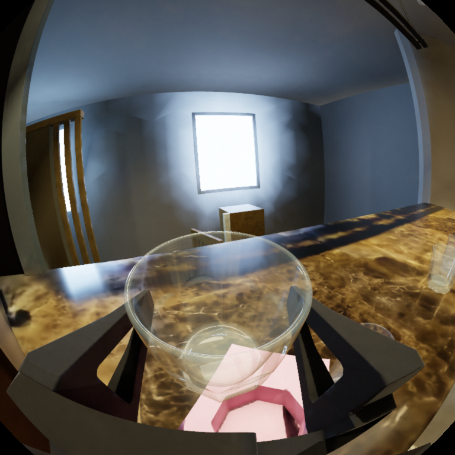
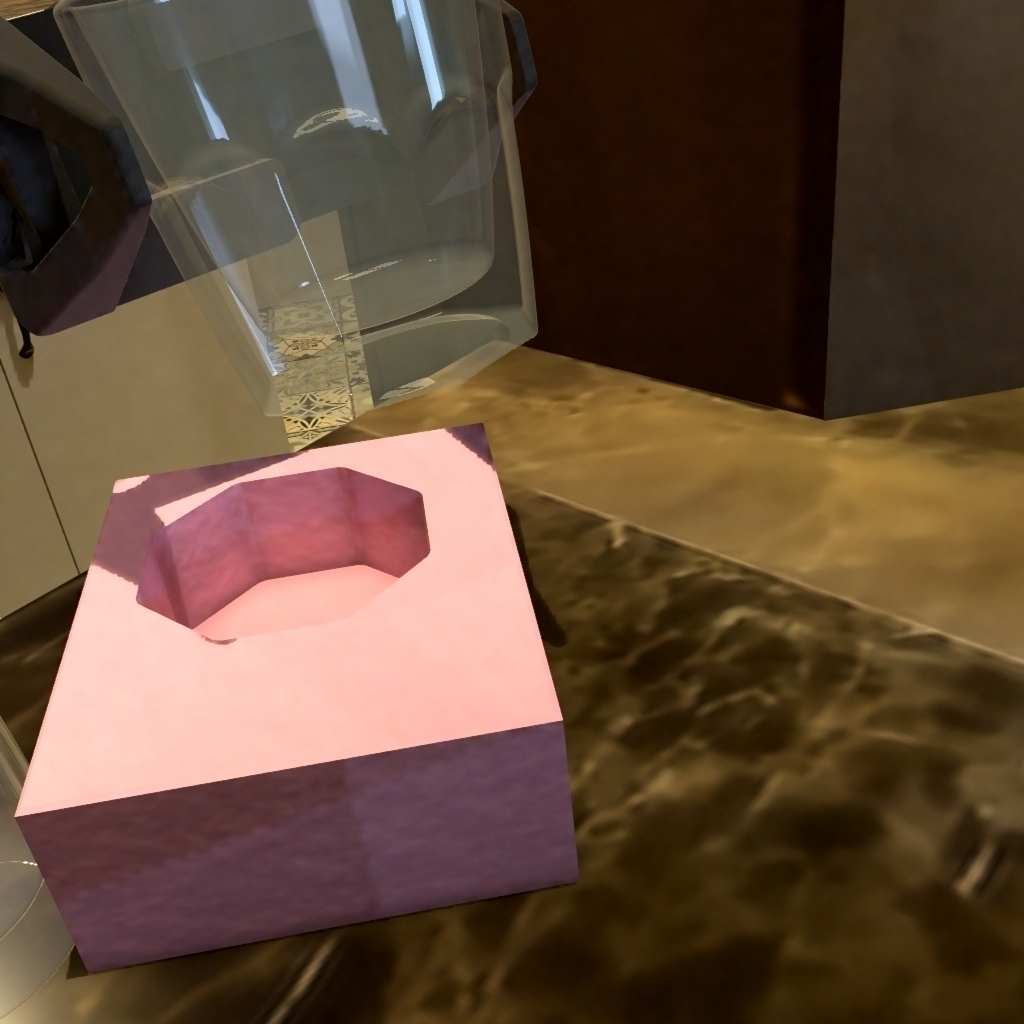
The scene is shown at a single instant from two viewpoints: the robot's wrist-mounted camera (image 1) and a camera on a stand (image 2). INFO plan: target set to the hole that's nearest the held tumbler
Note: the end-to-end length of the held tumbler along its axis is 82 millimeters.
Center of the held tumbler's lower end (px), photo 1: x=220, y=361
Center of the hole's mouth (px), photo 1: x=259, y=421
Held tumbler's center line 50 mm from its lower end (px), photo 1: x=219, y=320
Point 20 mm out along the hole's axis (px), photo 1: x=261, y=412
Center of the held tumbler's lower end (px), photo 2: x=400, y=362
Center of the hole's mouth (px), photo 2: x=285, y=544
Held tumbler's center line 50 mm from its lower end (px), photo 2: x=322, y=123
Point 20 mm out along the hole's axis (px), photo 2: x=268, y=474
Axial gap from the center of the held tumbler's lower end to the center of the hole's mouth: 51 mm
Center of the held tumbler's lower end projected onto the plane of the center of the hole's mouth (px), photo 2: x=432, y=558
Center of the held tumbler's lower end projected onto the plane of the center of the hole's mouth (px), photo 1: x=226, y=394
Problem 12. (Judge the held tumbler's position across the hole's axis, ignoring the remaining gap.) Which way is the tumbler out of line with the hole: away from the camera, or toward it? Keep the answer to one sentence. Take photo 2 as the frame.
It is out of line toward the camera.
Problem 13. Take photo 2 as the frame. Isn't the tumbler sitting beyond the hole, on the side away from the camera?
No
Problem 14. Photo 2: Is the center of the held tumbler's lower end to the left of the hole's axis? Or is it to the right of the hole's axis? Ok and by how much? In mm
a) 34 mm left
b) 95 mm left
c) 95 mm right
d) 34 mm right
d
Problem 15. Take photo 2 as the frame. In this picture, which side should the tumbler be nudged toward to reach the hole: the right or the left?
It should be nudged toward the left.
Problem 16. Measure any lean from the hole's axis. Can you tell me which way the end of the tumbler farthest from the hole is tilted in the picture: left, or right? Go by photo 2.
Left
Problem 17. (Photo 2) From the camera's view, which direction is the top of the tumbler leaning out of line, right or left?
Left
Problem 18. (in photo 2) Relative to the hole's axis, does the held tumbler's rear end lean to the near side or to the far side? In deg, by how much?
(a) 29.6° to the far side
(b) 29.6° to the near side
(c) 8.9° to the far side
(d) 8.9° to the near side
c
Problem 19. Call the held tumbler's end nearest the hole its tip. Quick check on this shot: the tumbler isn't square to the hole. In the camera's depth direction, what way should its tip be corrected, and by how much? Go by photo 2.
Away from the camera, 8.9°
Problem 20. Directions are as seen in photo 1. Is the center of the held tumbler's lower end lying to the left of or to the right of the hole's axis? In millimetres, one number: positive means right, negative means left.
-26
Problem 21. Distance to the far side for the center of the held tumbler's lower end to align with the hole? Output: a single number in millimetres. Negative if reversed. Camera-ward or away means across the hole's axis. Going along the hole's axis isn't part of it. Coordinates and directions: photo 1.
-29
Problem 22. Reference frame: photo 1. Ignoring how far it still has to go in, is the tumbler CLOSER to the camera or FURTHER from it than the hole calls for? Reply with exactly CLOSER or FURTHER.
FURTHER
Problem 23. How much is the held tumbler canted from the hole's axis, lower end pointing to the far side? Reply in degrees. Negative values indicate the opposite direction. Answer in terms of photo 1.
+10.8
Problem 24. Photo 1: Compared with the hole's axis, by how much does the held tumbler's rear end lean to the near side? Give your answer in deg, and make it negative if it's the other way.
+10.8
